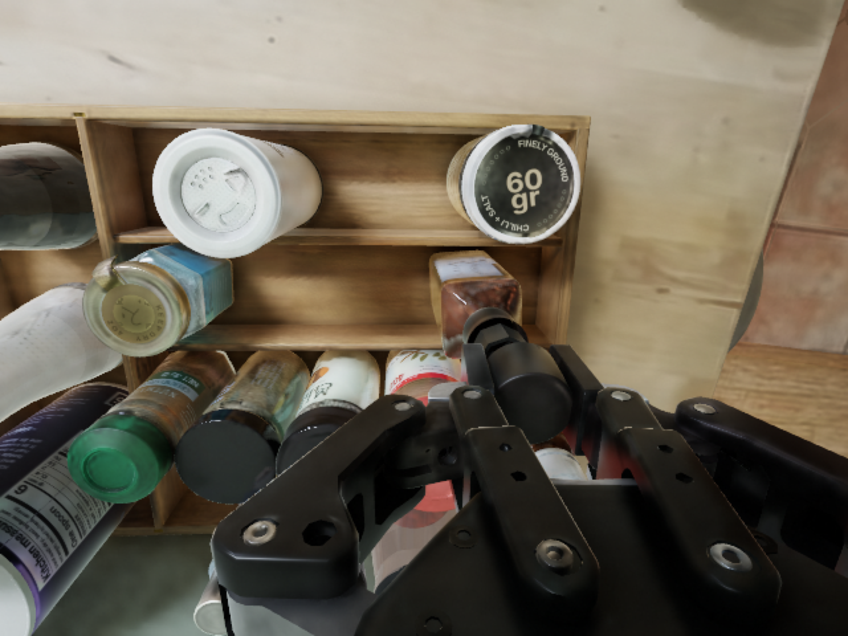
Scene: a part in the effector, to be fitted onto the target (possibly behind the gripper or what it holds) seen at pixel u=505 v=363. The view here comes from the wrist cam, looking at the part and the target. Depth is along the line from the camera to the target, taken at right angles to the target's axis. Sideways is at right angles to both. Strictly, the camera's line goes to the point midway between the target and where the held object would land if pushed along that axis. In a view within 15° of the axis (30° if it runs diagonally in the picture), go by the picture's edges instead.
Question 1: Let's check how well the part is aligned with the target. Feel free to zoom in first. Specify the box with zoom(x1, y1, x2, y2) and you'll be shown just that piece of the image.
zoom(440, 320, 580, 460)
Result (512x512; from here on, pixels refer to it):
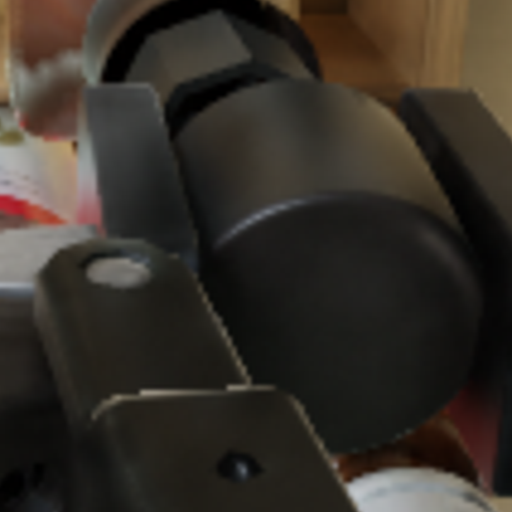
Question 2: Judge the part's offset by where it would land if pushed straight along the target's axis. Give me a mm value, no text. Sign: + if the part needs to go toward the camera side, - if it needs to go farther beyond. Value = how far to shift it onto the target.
-2
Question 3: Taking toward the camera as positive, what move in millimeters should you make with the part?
-2 mm
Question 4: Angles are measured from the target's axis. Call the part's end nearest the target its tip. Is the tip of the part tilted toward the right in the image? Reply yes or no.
yes
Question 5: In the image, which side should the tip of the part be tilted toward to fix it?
Left
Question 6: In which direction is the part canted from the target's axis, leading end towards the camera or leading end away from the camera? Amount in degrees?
Towards, 5°
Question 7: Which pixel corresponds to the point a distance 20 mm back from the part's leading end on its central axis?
[330, 332]
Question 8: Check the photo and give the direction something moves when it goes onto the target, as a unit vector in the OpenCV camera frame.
[-0.05, -0.30, 0.95]
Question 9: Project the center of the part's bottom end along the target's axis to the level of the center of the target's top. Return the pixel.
[249, 138]
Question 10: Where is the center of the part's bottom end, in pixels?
[286, 202]
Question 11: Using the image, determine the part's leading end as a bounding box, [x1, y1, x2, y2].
[148, 79, 426, 316]
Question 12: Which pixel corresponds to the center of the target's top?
[240, 159]
